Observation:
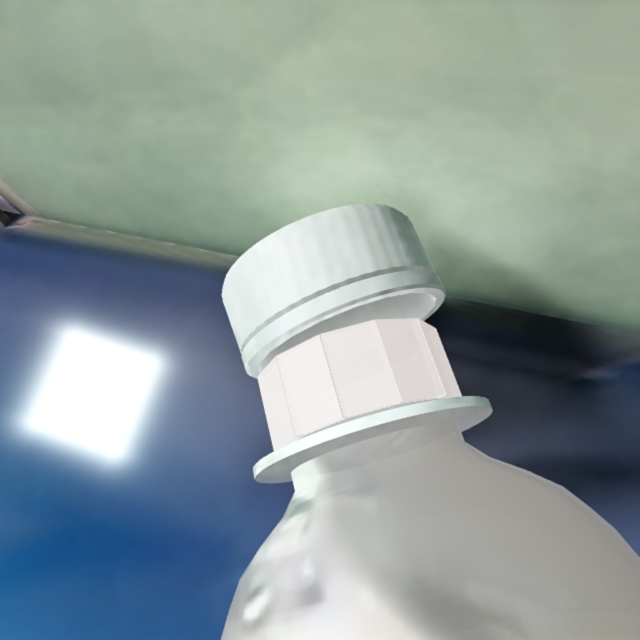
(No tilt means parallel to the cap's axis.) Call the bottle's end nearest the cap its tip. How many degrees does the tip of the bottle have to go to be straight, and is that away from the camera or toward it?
6.5°, toward the camera
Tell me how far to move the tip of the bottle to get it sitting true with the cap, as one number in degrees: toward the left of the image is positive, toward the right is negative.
5.1°
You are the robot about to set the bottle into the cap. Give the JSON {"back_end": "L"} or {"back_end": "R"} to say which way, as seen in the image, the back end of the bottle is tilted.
{"back_end": "L"}
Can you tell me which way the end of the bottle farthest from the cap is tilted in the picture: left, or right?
Left
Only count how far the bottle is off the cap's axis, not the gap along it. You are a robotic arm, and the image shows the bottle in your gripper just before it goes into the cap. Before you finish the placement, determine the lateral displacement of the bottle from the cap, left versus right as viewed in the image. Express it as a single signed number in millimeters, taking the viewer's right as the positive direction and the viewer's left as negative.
-1.7 mm
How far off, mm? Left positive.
1.7 mm
